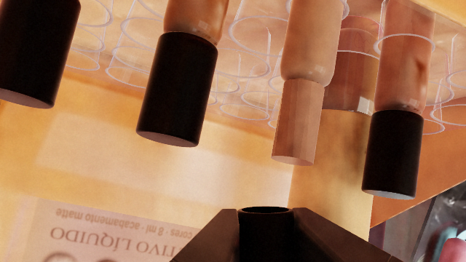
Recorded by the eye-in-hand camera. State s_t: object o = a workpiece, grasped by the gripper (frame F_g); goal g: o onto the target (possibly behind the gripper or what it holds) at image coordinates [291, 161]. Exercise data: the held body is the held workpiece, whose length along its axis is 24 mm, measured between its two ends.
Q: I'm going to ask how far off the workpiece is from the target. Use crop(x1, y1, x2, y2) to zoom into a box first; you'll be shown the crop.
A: crop(180, 102, 340, 262)
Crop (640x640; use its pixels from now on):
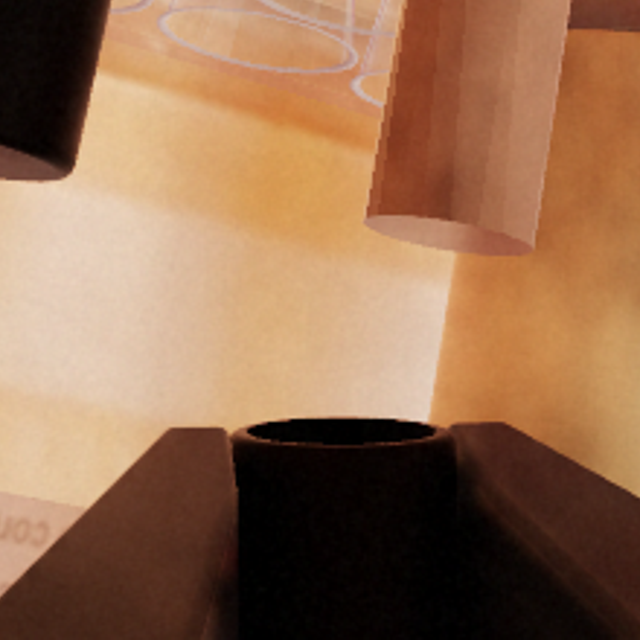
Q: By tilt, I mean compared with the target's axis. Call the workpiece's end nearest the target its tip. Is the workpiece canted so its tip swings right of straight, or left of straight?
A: Left
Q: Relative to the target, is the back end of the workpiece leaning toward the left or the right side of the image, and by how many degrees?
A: Toward the right side, 10 degrees
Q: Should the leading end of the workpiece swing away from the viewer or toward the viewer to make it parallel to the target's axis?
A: Away
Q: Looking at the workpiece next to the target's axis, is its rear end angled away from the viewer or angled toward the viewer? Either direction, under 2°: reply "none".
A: Away
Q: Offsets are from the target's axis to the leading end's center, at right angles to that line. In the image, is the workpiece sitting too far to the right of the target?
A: No
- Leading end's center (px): (341, 430)
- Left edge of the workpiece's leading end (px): (227, 430)
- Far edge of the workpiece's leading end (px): (342, 415)
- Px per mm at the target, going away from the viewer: 2.7
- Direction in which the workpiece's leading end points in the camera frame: [-0.01, -1.00, 0.05]
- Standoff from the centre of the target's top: 13.2 mm
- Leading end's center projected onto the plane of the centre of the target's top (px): (376, 230)
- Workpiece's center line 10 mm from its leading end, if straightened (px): (314, 589)
